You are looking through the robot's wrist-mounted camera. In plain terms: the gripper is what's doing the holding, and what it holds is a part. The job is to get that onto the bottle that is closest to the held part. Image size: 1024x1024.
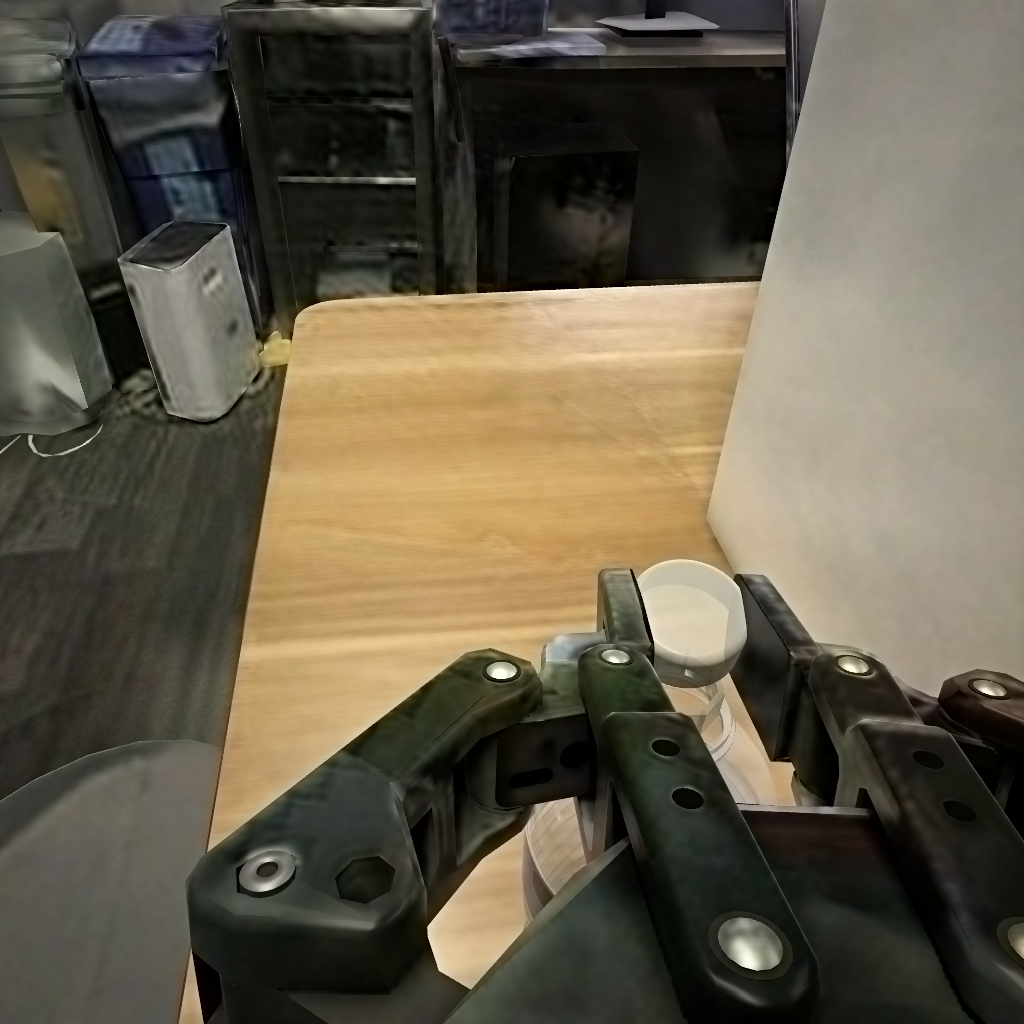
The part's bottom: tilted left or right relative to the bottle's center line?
Left
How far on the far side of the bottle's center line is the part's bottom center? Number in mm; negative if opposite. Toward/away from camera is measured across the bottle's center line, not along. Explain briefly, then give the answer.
Bottom at (680, 633), bottle at (680, 680)
Gap along the axis ≈ 14.6 mm
Pushed straight on, it lands at (670, 677)
Its miss has a component of 0.1 px away from the camera
Scale that way ≈ 3.37 px/mm
Offset = 0.1 / 3.37 = 0.0 mm
Final answer: 0.0
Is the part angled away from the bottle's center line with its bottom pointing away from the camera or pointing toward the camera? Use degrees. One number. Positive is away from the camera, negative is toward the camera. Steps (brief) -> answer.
If it were straight, the part would be seen about 44° from end-on
It's seen about 31° from end-on
Its rear end leans 44 - 31 = 13° toward the camera, so its bottom points away from the camera
Final answer: 13
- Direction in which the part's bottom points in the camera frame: [0.01, 0.62, 0.79]
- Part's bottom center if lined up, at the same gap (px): (691, 636)
